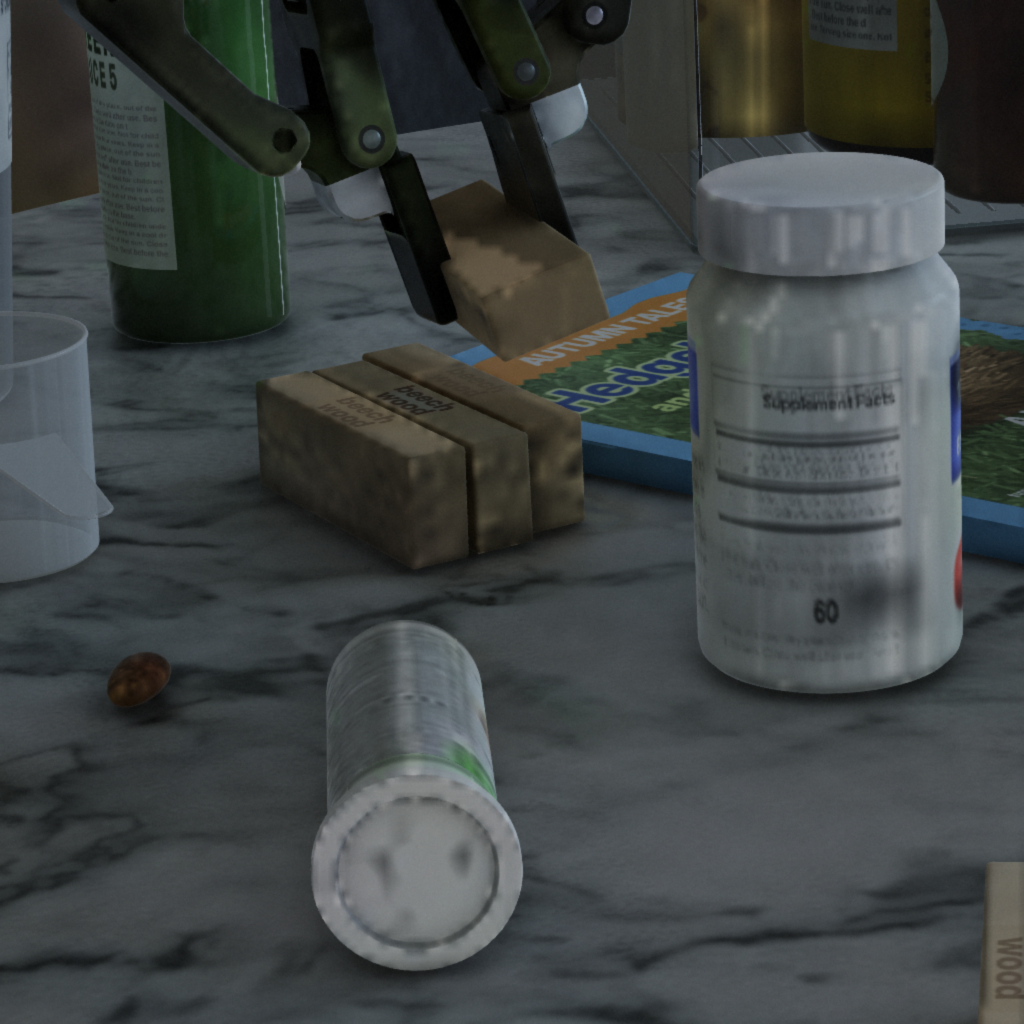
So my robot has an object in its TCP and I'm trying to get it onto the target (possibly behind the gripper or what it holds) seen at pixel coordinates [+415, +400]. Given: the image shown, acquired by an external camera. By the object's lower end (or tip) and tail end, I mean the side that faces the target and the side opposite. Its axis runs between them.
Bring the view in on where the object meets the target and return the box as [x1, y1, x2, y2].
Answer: [80, 20, 690, 630]
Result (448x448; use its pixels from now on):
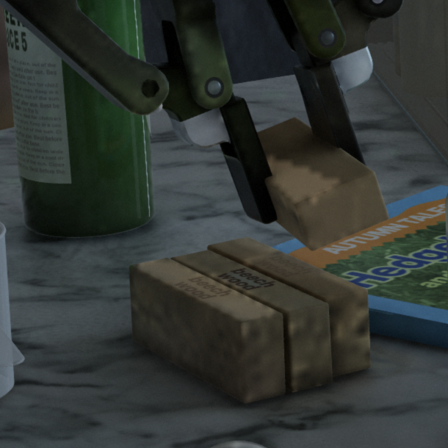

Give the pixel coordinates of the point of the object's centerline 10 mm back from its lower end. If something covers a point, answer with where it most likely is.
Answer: (301, 174)

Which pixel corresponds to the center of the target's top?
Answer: (246, 279)

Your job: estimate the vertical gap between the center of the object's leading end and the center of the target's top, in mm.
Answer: 26

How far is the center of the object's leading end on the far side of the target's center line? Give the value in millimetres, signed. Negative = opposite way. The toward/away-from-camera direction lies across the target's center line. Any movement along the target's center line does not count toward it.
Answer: -14

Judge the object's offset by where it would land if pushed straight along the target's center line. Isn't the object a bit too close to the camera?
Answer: Yes

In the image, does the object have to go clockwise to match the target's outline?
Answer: No.

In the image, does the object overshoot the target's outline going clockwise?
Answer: Yes.

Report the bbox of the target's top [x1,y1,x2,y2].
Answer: [167, 248, 330, 312]

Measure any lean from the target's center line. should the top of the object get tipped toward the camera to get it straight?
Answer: no

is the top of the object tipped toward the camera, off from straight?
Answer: yes

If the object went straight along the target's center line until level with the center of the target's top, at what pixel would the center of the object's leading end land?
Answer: (315, 289)

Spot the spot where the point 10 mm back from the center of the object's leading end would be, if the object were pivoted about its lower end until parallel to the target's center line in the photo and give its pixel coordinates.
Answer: (309, 172)

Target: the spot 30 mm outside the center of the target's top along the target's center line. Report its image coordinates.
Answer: (240, 183)

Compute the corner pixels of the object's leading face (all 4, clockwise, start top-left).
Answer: (237, 191), (311, 161), (391, 220), (311, 253)

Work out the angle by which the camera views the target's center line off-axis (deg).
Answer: 73

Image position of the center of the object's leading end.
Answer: (311, 205)

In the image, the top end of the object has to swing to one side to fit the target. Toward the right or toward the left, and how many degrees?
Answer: Toward the right, 14°

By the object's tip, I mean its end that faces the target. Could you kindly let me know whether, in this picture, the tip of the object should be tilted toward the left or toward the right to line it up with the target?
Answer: The tip should be tilted toward the left.

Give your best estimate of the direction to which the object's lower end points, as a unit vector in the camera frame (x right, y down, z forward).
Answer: [0.29, 0.88, 0.38]
